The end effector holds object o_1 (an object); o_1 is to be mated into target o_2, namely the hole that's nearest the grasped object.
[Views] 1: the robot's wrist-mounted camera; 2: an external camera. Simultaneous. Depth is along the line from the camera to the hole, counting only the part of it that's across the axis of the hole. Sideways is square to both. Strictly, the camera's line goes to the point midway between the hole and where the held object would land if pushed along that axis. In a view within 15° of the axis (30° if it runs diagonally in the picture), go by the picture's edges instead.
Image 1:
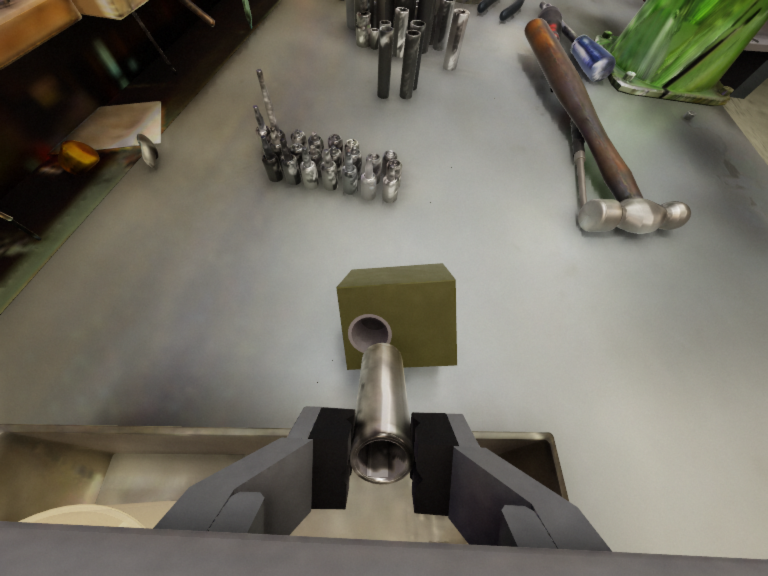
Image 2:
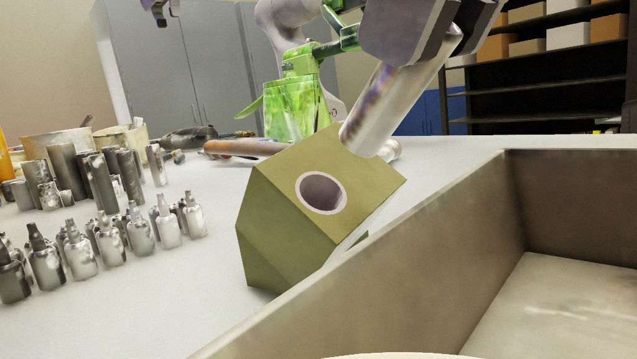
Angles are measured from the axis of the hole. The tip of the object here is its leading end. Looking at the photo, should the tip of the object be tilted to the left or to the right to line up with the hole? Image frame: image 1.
To the right.
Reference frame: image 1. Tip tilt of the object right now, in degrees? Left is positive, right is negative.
+4°
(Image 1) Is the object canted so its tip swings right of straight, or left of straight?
Left
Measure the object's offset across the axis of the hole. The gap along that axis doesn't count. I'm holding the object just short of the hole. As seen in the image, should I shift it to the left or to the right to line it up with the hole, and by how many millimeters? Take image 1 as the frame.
To the left, 8.1 mm
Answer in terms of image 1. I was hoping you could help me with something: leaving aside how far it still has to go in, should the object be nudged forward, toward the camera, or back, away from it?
back
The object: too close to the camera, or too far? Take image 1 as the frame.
Too close
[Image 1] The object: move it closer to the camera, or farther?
Farther
